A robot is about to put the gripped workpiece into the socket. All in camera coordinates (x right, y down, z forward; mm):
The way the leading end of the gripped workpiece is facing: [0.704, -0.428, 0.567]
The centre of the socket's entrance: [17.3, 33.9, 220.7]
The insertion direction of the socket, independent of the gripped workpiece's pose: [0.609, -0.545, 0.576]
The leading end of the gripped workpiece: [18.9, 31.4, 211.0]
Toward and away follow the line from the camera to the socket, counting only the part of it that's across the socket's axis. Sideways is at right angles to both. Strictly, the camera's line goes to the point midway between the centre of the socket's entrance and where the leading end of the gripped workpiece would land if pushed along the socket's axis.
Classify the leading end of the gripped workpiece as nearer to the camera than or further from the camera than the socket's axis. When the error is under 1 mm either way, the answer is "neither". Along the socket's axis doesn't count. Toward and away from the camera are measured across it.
nearer

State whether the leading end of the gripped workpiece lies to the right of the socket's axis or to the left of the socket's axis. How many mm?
1.0 mm right

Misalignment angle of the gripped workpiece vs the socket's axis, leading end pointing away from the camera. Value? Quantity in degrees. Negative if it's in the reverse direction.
2

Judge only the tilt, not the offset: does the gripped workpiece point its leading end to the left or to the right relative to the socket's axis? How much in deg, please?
9° right
